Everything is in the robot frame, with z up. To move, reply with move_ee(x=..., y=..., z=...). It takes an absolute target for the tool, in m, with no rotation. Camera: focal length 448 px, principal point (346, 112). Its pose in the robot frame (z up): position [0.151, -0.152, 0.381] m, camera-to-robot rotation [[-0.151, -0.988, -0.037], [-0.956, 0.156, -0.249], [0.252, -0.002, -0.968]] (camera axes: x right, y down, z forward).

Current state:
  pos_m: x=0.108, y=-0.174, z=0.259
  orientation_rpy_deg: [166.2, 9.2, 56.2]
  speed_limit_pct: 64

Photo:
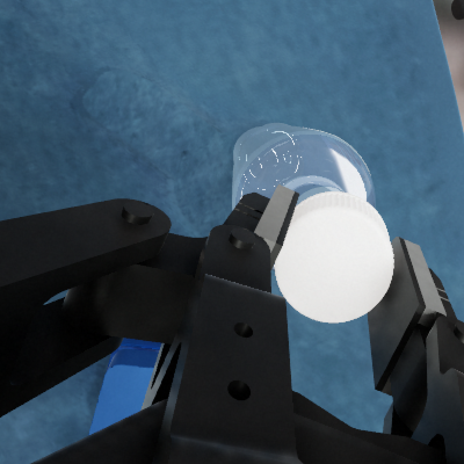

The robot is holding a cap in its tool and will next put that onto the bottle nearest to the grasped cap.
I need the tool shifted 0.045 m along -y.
move_ee(x=0.108, y=-0.219, z=0.259)
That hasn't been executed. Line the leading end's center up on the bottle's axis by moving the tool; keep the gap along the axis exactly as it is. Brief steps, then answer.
Now at x=0.108, y=-0.174, z=0.259
Move by x=0.000, y=0.001, z=0.000
x: 0.108 + 0.000 = 0.108
y: -0.174 + 0.001 = -0.173
z: 0.259 + 0.000 = 0.259
Final answer: move_ee(x=0.108, y=-0.173, z=0.259)
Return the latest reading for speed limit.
64%
